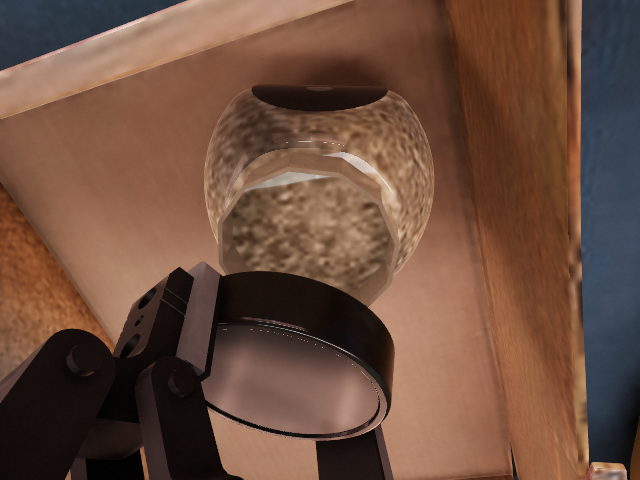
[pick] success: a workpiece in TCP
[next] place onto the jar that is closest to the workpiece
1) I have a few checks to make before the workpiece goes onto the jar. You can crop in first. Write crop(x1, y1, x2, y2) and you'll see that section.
crop(120, 90, 510, 480)
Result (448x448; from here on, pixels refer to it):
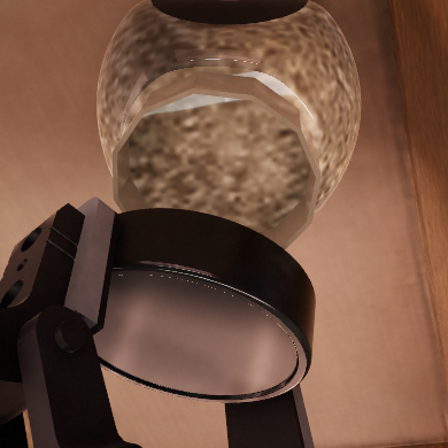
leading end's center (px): x=194, y=289
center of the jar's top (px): x=214, y=188
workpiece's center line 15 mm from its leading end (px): x=180, y=339
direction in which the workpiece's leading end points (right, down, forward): [0.18, -0.69, 0.71]
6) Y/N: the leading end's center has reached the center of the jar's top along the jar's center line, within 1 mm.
no
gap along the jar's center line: 17 mm
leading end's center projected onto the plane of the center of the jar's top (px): x=202, y=250
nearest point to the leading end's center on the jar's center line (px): x=207, y=223
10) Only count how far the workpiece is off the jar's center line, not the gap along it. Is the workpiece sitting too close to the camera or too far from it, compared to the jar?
Too far
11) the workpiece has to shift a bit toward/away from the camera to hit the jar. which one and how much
toward, 22 mm
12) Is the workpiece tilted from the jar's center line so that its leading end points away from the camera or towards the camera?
towards
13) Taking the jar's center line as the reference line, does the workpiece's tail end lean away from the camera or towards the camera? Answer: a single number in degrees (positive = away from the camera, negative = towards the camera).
15
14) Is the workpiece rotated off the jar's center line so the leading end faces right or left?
right
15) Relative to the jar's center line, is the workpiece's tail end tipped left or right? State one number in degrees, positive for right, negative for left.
-3
